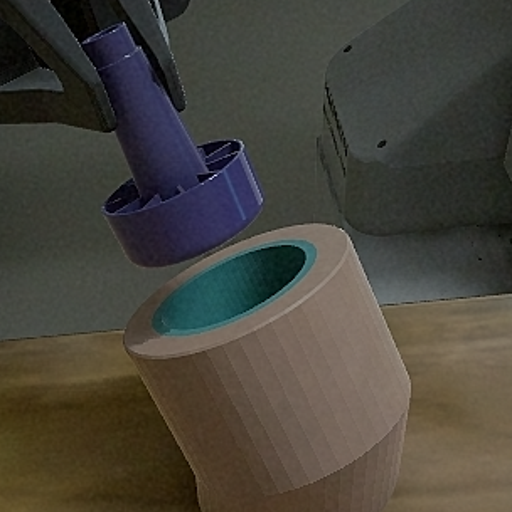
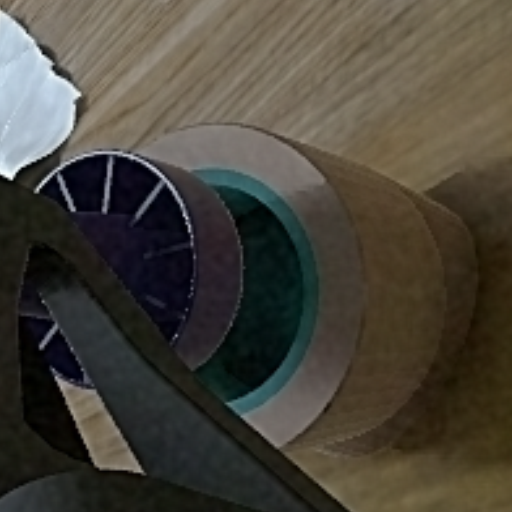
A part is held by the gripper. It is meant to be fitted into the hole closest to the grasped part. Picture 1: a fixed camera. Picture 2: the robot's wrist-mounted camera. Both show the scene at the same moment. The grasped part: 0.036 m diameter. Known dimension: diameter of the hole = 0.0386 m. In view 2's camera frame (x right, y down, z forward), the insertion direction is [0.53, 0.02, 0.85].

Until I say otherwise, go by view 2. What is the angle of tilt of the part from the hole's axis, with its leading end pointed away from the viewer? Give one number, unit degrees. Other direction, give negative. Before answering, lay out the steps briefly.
If it were straight, the part would be seen about 34° from end-on
It's seen about 35° from end-on
Its tail end leans 35 - 34 = 1° away from the viewer, so its leading end points toward the viewer
Answer: -1
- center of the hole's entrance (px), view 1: (233, 286)
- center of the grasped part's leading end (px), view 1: (199, 234)
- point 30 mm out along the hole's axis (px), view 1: (179, 176)
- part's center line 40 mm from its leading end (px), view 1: (123, 76)
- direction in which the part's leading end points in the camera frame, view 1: [0.40, 0.80, 0.44]
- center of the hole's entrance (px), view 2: (203, 294)
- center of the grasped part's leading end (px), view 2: (155, 274)
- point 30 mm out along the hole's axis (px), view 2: (100, 289)
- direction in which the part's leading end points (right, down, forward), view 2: [0.54, 0.03, 0.84]
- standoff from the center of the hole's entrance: 16.1 mm
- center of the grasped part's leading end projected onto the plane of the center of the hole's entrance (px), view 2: (206, 278)
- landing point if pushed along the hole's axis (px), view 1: (228, 292)
